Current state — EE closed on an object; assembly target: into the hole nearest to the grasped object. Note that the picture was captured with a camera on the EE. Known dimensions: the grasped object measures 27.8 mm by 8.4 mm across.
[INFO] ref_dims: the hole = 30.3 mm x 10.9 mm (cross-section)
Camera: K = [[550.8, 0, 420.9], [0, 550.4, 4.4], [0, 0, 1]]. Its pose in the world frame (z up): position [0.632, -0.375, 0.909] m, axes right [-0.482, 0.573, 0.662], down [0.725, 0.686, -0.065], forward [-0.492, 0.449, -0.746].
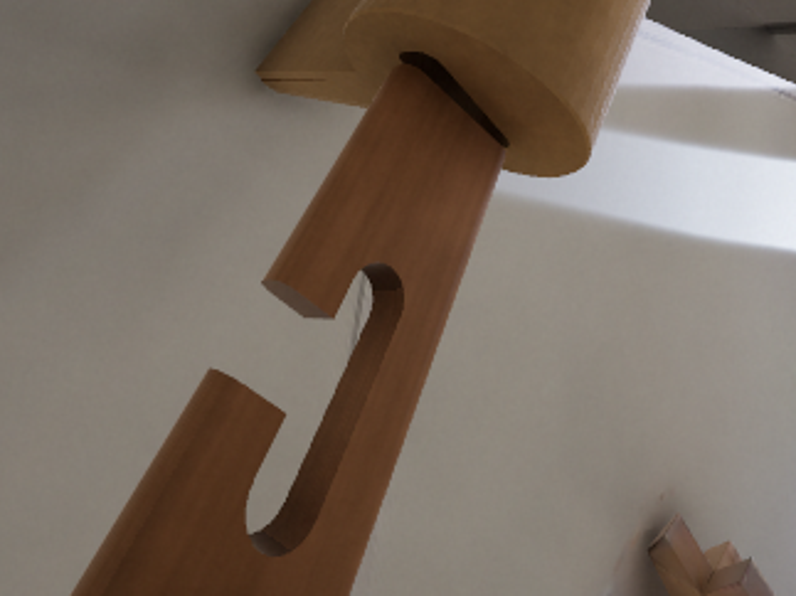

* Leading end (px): [448, 115]
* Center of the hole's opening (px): [455, 102]
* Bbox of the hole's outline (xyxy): [399, 51, 509, 147]
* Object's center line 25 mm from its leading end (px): [391, 235]
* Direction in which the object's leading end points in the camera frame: [0.39, -0.62, 0.68]
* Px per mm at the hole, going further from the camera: 2.0
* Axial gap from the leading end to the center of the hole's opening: 3.8 mm
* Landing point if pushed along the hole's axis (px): [457, 98]
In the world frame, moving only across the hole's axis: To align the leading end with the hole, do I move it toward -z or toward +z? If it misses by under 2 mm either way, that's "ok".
ok
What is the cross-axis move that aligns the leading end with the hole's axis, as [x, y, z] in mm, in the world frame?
[0.0, 1.1, -1.3]
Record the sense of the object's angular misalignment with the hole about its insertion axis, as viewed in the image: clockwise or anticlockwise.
anticlockwise
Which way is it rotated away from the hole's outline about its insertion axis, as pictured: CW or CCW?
CCW
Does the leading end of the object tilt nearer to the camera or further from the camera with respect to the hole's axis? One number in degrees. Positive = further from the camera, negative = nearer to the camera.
13
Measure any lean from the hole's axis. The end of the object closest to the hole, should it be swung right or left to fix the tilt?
It should be swung right.
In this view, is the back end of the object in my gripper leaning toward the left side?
No
